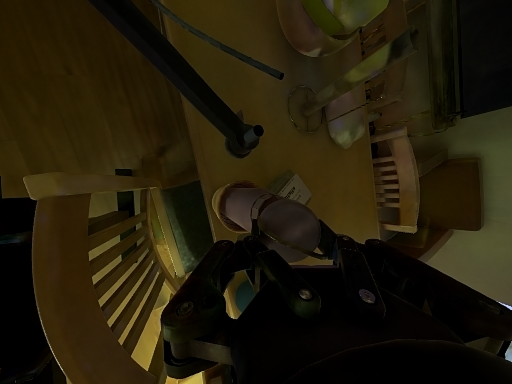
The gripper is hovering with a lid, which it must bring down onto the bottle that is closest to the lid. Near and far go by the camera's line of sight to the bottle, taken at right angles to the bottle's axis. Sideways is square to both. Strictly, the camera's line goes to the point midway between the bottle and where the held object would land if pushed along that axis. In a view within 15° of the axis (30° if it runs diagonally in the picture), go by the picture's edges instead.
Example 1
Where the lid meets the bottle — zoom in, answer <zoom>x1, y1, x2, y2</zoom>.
<zoom>180, 130, 350, 300</zoom>
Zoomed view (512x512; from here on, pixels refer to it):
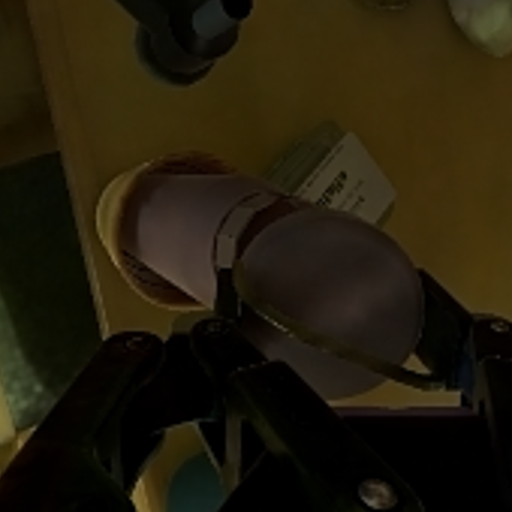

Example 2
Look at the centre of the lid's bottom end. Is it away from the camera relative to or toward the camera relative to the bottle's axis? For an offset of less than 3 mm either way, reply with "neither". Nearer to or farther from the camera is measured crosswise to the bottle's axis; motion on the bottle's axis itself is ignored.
Toward

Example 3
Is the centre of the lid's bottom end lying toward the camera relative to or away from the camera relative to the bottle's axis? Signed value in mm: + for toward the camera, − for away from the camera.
7.0

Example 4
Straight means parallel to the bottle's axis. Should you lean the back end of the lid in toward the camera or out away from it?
away

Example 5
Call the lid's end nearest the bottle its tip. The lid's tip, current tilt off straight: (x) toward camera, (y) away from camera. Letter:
y

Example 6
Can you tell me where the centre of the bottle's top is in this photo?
[288, 257]

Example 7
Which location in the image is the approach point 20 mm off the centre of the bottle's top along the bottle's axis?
[317, 266]

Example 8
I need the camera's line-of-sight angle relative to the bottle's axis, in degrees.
34 deg

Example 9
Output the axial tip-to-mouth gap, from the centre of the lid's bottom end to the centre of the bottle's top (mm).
34.2 mm

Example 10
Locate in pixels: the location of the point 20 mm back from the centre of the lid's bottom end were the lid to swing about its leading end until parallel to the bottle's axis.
[357, 307]

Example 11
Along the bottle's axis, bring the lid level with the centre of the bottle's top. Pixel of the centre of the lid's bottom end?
[268, 273]
